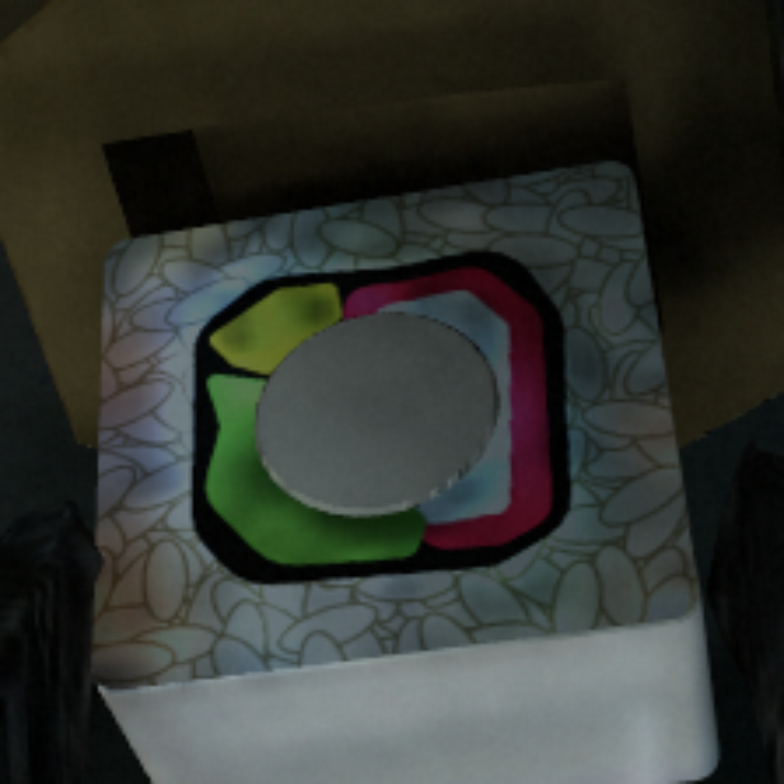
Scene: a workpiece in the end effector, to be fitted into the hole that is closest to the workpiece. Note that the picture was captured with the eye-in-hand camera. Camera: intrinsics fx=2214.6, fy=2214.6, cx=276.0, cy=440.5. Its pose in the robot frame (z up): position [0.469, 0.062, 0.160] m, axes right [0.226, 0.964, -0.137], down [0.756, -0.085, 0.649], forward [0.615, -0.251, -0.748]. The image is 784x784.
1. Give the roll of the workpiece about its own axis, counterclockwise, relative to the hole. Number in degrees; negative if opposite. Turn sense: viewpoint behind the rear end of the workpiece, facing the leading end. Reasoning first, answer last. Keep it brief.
Across its leading end, its midline runs from (143, 332) to (644, 255)
Matched to the hole, that would run from (145, 337) to (643, 250)
So it's rolled about 2° clockwise
So: -2
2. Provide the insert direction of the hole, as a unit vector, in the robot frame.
[0.00, 0.00, -1.00]
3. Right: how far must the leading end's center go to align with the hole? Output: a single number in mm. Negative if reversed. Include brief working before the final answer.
Leading end at (389, 294), hole at (386, 240)
Gap along the axis ≈ 6.4 mm
Pushed straight in, it lands at (397, 243)
Its miss has a component of 12.2 px right
Scale that way ≈ 13.37 px/mm
Offset = 12.2 / 13.37 = 0.9 mm
So: -0.9
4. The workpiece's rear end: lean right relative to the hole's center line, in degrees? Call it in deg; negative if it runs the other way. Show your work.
Leading end at (389, 294)
30 mm back along its center line: (413, 652)
If it were straight, that would be at (341, 582)
The difference has a component of 83.6 px right
At about 15.74 px/mm, that's 83.6 / 15.74 = 5.3 mm
Its rear end leans asin(5.3 / 30) = 10° that way, so its leading end points left
So: +10
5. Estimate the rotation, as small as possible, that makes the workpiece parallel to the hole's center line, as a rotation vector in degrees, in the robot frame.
[6, -15, 0]
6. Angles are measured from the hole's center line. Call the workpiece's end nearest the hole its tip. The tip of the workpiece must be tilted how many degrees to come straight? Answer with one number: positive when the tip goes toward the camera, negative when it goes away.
-12°
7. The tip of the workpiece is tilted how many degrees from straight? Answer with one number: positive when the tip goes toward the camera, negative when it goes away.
+12°
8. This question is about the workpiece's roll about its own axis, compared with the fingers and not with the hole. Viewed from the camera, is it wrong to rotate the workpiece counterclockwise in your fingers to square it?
Yes
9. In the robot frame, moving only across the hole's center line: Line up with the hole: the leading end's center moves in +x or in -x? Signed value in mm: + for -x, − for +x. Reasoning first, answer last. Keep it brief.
Move right ≈ -0.9 mm, along [0.33, 0.95, 0.00]
Move away from the camera ≈ -0.1 mm, along [0.95, -0.33, 0.00]
x: -0.9 × 0.33 + -0.1 × 0.95 = -0.4 mm
So: +0.4
